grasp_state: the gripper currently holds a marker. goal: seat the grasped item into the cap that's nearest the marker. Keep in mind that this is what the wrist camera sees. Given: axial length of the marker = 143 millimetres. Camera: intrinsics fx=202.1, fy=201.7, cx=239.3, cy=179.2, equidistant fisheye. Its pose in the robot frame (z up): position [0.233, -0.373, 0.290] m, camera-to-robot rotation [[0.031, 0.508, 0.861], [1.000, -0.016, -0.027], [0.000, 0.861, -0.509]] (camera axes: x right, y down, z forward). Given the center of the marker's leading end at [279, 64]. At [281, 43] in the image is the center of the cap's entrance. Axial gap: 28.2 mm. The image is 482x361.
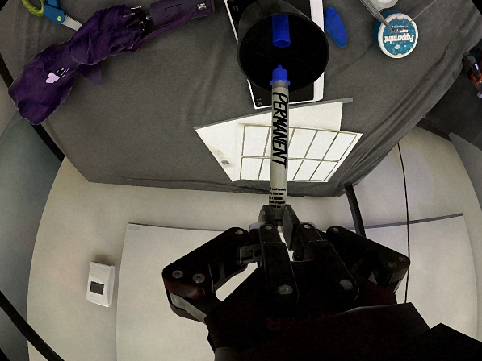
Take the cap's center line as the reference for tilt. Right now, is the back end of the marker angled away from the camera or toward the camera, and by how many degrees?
Toward the camera, 10 degrees
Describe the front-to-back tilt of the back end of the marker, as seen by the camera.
Leaning toward the camera
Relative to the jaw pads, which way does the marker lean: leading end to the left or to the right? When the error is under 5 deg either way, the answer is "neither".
neither
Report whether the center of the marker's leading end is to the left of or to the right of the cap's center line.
left
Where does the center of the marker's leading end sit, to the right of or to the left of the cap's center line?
left
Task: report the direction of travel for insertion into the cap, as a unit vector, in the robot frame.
[-0.67, 0.03, -0.74]
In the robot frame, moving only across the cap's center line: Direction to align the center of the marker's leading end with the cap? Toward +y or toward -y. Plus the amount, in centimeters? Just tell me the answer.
0.4 cm +y
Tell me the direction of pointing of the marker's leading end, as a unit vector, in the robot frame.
[-0.54, 0.06, -0.84]
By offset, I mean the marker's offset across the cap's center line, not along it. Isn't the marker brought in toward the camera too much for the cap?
Yes
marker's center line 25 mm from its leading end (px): [280, 88]
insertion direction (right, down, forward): [0.01, -0.98, -0.20]
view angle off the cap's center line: 63 deg
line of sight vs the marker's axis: 59 deg
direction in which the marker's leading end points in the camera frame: [0.04, -1.00, -0.04]
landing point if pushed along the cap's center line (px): [278, 39]
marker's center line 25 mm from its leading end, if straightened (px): [280, 90]
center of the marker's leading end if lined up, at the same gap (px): [282, 68]
